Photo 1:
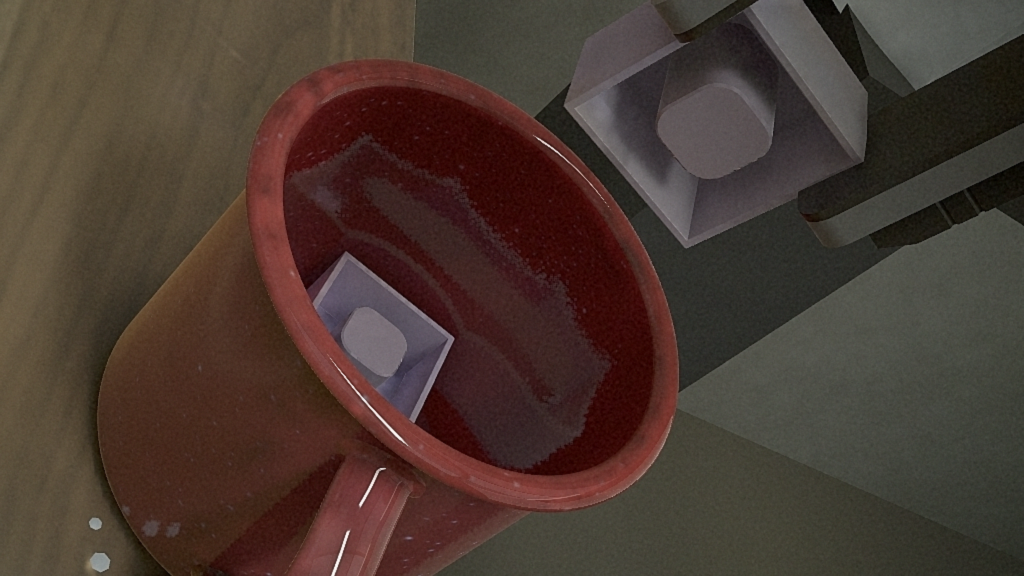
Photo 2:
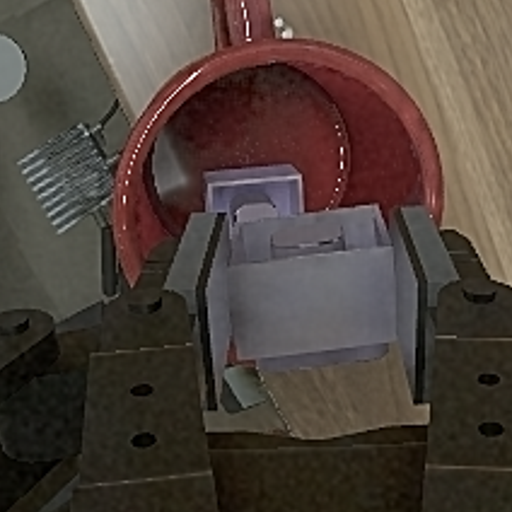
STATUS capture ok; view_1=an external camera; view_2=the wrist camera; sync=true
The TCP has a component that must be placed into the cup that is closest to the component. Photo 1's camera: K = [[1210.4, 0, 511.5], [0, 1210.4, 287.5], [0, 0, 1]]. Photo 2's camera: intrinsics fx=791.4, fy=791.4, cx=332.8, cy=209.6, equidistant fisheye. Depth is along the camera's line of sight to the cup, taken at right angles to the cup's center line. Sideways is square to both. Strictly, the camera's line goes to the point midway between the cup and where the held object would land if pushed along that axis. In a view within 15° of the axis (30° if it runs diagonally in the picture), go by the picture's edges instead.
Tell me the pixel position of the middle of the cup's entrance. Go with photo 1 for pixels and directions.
(489,262)

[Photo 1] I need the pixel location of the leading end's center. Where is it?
(635,144)

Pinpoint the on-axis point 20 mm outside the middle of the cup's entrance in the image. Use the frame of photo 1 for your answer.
(560,201)

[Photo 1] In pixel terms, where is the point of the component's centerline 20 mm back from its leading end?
(741,87)

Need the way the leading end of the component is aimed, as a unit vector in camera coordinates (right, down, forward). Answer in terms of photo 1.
[-0.74, 0.36, 0.56]

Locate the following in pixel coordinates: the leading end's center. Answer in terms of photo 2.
(311,253)

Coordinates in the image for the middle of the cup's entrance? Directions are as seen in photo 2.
(285,211)

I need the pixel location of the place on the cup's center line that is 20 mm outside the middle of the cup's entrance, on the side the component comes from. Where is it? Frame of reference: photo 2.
(300,231)

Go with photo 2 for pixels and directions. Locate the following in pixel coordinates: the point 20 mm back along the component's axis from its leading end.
(312,284)

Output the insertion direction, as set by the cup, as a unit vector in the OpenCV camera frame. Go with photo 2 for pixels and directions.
[-0.24, -0.24, 0.94]

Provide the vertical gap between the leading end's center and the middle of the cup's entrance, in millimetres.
38

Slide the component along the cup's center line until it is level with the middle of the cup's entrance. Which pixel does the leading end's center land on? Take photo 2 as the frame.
(281,213)

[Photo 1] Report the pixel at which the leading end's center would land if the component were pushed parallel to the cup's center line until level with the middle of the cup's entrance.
(494,265)

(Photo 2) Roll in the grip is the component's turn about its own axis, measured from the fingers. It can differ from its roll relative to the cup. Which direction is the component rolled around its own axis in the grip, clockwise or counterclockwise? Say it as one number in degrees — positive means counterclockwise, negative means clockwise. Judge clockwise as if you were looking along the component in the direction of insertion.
6

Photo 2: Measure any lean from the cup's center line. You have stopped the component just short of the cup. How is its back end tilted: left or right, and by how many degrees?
Left, 12°

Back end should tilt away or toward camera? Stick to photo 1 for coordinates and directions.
toward

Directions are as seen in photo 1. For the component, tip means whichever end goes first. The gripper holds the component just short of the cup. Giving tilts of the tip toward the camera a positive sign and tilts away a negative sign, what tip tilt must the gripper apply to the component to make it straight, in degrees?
-3°

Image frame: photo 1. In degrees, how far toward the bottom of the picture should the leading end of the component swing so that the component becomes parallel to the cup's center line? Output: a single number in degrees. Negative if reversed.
11

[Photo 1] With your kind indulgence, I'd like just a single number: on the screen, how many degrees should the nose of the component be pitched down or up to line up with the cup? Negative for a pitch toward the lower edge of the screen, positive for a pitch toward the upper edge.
-11°
